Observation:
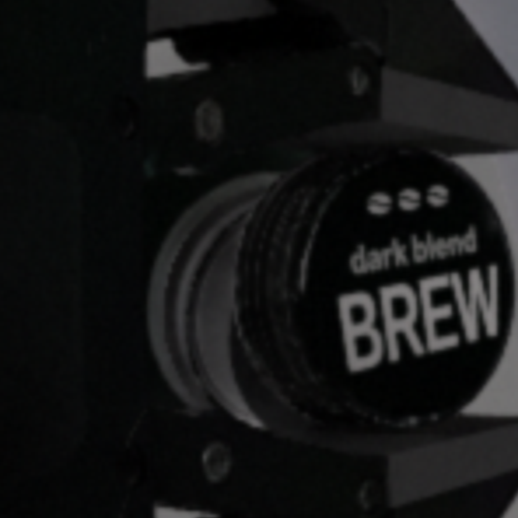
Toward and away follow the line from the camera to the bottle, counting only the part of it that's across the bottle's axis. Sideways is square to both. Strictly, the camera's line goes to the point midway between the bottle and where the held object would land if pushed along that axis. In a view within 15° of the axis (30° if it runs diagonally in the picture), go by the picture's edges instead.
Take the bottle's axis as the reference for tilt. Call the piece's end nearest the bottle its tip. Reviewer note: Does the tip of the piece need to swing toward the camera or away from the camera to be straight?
The tip needs to swing 3° away from the camera.
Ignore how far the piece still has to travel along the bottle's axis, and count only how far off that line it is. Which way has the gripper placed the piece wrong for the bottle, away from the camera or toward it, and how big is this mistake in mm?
Toward the camera, 4.4 mm.
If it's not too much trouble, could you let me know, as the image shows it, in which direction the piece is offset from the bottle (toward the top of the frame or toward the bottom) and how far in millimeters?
Toward the top of the frame, 6.9 mm
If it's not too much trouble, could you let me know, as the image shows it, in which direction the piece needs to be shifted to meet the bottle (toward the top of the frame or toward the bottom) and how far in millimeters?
Toward the bottom of the frame, 6.9 mm
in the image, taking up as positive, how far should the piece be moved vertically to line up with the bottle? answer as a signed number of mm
-6.9 mm
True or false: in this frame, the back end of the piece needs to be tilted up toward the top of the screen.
False
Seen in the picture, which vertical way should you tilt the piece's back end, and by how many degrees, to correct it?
Down, 11°
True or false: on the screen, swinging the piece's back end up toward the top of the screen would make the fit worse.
True
